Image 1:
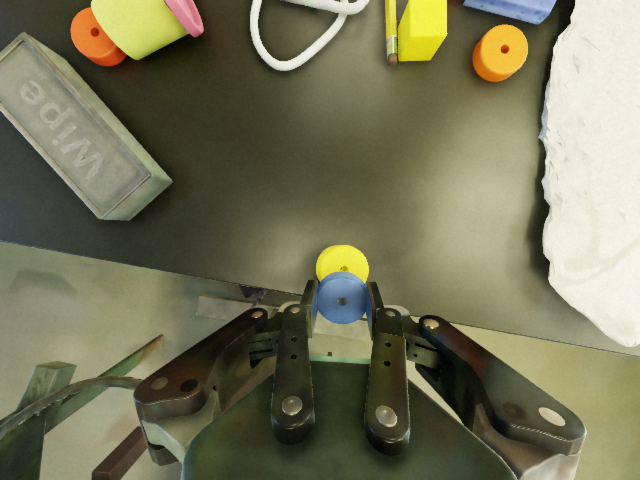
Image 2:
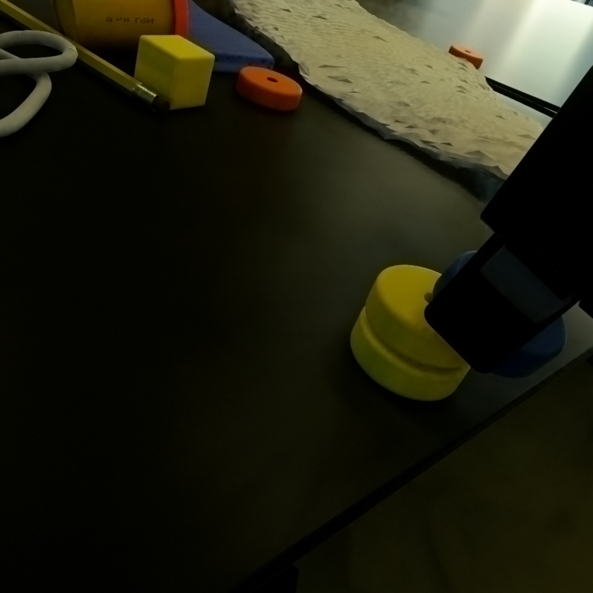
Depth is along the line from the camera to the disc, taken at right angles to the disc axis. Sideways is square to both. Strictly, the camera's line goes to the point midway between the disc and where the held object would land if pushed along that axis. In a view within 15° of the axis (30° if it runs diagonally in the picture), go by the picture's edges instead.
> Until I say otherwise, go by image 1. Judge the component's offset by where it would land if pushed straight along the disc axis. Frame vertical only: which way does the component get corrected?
Toward the top

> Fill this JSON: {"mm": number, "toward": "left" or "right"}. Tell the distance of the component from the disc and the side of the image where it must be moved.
{"mm": 2.2, "toward": "right"}

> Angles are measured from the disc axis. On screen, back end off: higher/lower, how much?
Lower, 12°

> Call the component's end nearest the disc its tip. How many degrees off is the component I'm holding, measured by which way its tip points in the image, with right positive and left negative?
6°

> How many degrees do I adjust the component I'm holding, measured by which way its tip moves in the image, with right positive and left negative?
-6°

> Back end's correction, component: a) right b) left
a
